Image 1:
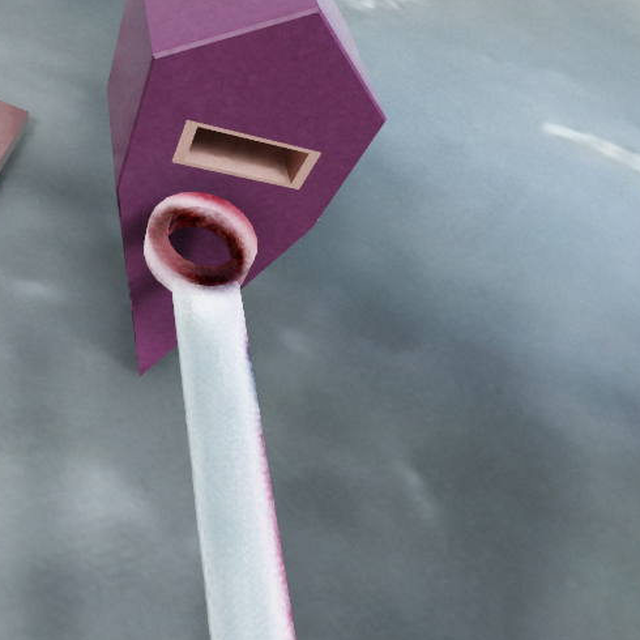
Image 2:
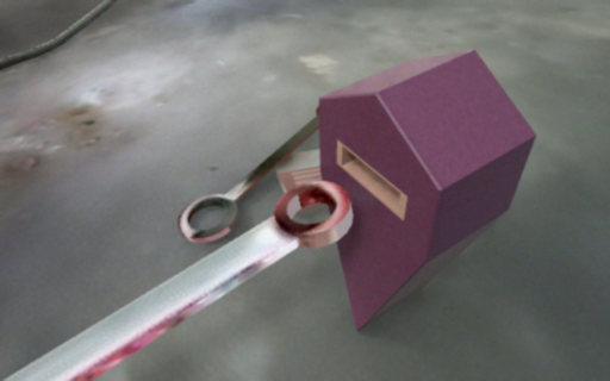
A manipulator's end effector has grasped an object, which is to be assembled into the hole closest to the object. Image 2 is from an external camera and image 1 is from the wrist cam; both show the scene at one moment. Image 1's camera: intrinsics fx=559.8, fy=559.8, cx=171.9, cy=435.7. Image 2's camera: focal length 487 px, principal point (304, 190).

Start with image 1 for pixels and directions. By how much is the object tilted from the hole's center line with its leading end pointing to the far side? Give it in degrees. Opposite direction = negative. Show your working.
If it were straight, the object would be seen about 42° from end-on
It's seen about 47° from end-on
Its rear end leans 47 - 42 = 5° to the far side, so its leading end points to the near side
Answer: -5
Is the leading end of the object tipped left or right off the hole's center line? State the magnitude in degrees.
2 degrees right
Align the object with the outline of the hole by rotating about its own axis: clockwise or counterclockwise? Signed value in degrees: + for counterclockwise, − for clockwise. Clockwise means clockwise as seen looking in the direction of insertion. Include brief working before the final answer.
Across its leading end, its midline runs from (169, 200) to (217, 203)
Matched to the hole, that would run from (170, 198) to (216, 206)
So it's rolled about 8° counterclockwise
Answer: -8
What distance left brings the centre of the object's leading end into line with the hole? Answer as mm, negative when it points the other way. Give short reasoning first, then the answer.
Leading end at (194, 202), hole at (247, 157)
Gap along the axis ≈ 2.6 mm
Pushed straight in, it lands at (192, 193)
Its miss has a component of 61.2 px left
Scale that way ≈ 4.71 px/mm
Offset = 61.2 / 4.71 = 13.0 mm
Answer: -13.0
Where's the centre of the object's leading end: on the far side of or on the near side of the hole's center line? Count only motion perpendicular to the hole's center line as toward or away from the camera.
Far side
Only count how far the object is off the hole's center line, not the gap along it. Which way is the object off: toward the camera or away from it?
Away from the camera, 5.2 mm.
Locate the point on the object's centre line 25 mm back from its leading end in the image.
(207, 298)
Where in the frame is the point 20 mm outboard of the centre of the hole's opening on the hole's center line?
(264, 226)
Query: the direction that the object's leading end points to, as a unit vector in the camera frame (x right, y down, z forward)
[-0.10, -0.93, 0.35]
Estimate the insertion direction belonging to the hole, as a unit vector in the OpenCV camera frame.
[-0.11, -0.89, 0.44]
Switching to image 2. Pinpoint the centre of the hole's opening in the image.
(369, 178)
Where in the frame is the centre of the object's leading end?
(343, 194)
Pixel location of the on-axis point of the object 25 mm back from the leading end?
(277, 235)
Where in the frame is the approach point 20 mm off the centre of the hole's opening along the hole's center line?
(312, 208)
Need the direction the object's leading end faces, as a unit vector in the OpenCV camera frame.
[0.80, -0.49, 0.34]
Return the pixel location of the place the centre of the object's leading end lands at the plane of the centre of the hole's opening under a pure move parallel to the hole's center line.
(350, 190)
